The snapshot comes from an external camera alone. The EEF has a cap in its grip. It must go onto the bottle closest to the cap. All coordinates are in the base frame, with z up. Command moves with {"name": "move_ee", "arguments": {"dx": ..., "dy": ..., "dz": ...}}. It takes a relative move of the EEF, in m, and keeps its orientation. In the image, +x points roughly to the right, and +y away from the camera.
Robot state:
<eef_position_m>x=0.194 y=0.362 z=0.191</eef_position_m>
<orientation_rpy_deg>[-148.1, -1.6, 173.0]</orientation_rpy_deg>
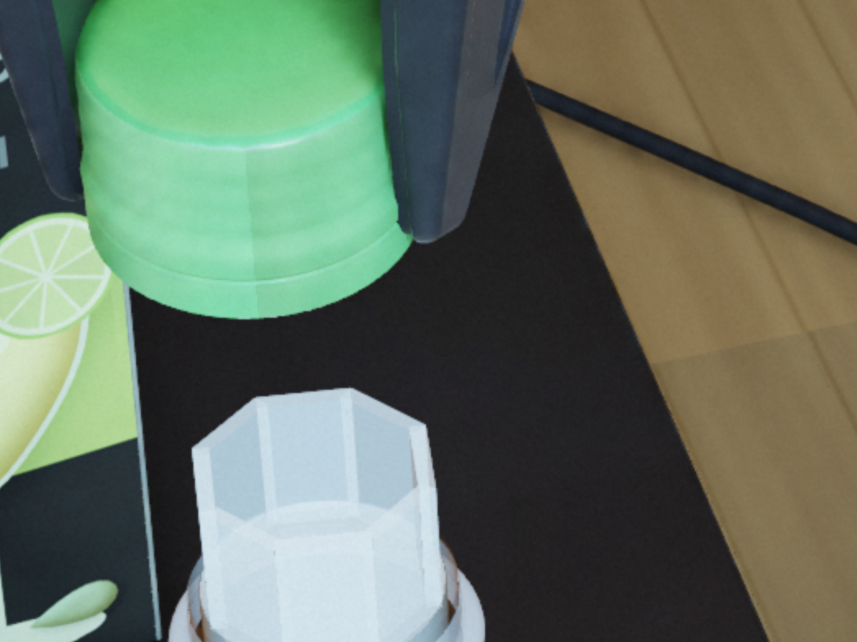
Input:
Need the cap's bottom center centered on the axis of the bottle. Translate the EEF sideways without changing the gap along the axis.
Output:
{"name": "move_ee", "arguments": {"dx": 0.002, "dy": 0.003, "dz": 0.000}}
